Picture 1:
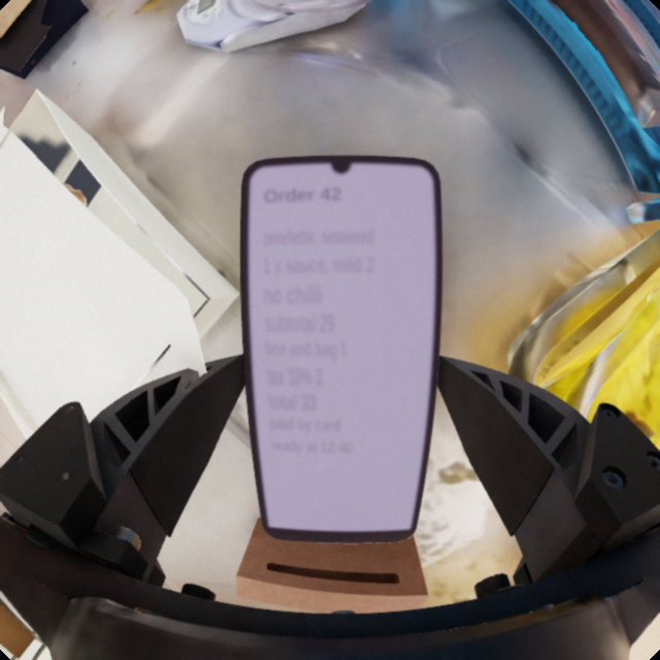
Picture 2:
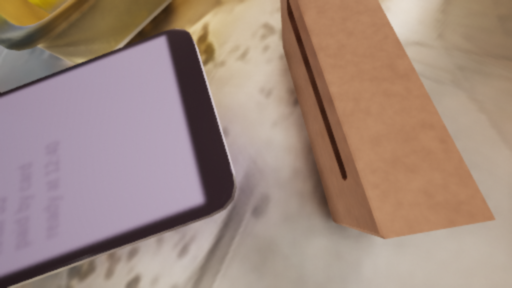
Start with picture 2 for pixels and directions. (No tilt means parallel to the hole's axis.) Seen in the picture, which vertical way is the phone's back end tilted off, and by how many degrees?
Down, 6°

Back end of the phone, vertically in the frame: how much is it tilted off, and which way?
6°, down

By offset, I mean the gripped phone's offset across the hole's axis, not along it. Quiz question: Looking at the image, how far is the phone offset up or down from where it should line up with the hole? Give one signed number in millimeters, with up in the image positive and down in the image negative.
+1 mm

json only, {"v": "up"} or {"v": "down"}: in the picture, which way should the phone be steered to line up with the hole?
{"v": "down"}

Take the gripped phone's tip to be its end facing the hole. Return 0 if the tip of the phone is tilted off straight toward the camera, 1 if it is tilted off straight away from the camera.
1

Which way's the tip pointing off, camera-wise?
Away from the camera.

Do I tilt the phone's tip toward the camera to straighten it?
Yes.

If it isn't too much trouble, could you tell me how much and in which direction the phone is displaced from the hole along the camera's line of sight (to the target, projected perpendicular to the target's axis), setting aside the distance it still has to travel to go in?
6 mm toward the camera

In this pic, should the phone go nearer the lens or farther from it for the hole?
Farther
